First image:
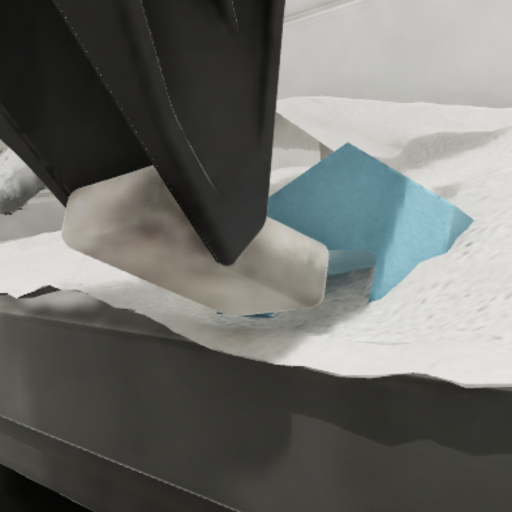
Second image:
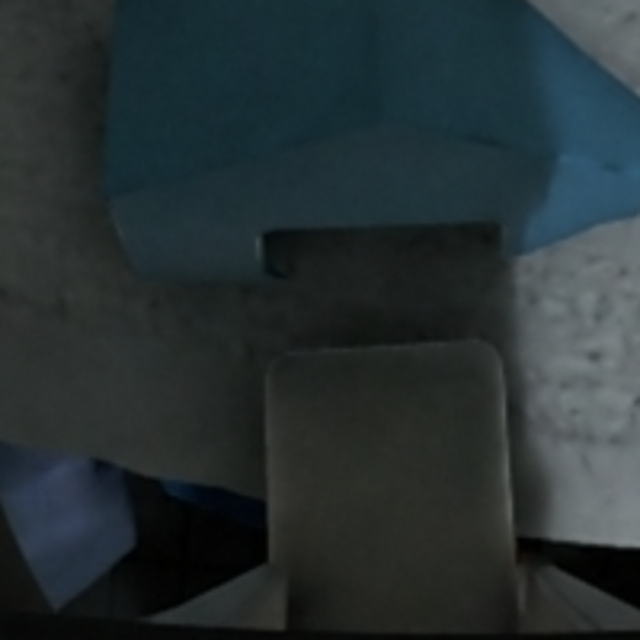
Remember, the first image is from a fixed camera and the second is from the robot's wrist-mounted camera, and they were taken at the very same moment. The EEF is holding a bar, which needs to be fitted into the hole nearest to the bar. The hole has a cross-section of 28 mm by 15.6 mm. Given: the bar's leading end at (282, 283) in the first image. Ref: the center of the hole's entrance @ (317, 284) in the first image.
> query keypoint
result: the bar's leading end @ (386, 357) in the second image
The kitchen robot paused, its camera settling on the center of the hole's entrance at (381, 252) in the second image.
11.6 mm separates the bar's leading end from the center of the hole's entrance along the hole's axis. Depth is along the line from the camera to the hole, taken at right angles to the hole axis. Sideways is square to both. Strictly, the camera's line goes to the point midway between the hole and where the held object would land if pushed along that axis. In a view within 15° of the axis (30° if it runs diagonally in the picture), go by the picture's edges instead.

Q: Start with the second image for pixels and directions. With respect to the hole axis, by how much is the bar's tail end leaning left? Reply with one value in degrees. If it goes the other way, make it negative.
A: 0
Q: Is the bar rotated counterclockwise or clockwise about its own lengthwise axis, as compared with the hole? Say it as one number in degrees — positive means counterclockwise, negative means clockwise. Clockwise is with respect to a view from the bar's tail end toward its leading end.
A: 7
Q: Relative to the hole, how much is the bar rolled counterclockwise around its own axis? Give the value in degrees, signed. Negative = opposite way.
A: 7
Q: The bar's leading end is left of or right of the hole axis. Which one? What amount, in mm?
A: 0.0 mm
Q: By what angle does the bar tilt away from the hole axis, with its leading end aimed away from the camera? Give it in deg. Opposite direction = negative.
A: 0
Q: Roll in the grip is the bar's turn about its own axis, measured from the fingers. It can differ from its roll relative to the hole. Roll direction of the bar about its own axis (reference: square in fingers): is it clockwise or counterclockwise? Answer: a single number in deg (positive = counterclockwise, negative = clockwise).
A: 7
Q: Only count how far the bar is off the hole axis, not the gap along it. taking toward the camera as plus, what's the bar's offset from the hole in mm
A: -3.3 mm
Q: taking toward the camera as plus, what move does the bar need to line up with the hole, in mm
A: +3.3 mm
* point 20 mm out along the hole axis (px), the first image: (259, 255)
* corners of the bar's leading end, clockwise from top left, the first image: (240, 263), (333, 247), (328, 308), (234, 318)
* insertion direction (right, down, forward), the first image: [0.68, 0.24, 0.69]
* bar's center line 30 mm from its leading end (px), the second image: (397, 618)
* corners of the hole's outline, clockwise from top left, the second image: (252, 229), (509, 219), (499, 271), (262, 279)
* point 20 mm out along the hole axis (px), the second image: (388, 420)
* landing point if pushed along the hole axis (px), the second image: (381, 262)
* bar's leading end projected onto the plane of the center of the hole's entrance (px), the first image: (314, 299)
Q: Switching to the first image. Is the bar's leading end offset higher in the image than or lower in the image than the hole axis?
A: lower
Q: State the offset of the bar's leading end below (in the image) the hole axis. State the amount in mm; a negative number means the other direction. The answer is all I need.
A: 3.1
